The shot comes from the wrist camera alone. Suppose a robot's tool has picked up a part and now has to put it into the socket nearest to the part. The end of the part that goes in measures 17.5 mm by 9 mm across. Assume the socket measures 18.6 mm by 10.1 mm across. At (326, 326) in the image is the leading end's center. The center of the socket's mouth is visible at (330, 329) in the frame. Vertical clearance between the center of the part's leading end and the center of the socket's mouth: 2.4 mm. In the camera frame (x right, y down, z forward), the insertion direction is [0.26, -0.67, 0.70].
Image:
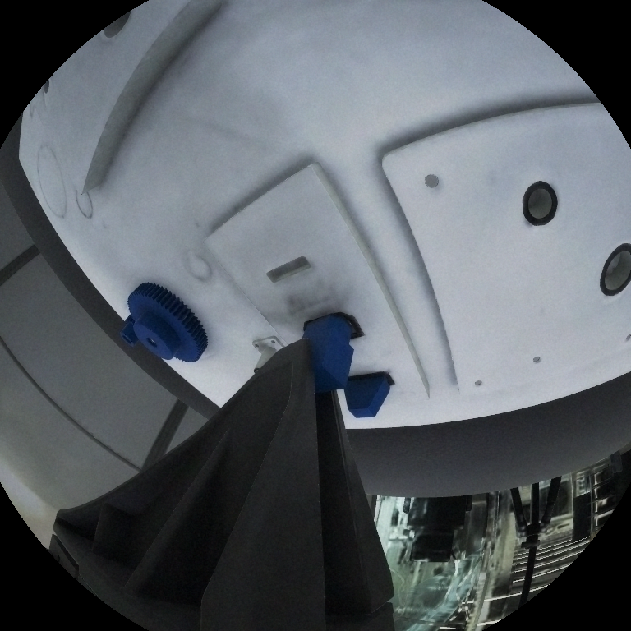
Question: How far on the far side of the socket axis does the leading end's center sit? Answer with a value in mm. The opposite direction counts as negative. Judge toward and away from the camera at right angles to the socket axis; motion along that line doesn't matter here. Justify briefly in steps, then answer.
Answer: Leading end at (326, 326), socket at (330, 329)
Gap along the axis ≈ 2.4 mm
Pushed straight in, it lands at (328, 322)
Its miss has a component of 6.4 px toward the camera
Scale that way ≈ 1.79 px/mm
Offset = 6.4 / 1.79 = 3.6 mm
Answer: -3.6

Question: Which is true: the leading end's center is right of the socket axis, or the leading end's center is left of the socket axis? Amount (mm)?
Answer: 1.6 mm left

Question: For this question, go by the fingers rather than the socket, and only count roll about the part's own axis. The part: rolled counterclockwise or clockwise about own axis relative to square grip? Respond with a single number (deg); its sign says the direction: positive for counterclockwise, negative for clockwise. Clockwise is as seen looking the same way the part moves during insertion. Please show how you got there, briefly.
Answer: Across its leading end, its midline runs from (319, 318) to (334, 334)
Square in the fingers, that would run from (320, 317) to (332, 334)
So it's rolled about 10° counterclockwise
Answer: +10

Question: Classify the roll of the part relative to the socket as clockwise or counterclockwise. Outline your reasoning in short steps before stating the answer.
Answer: Across its leading end, its midline runs from (319, 318) to (334, 334)
Matched to the socket, that would run from (320, 317) to (332, 334)
So it's rolled about 8° counterclockwise
Answer: Counterclockwise

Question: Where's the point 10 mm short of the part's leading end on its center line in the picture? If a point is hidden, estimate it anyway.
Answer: (320, 347)

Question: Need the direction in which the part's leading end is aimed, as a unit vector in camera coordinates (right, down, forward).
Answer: [0.26, -0.67, 0.70]

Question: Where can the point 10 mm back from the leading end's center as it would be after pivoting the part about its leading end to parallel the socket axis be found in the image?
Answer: (319, 347)
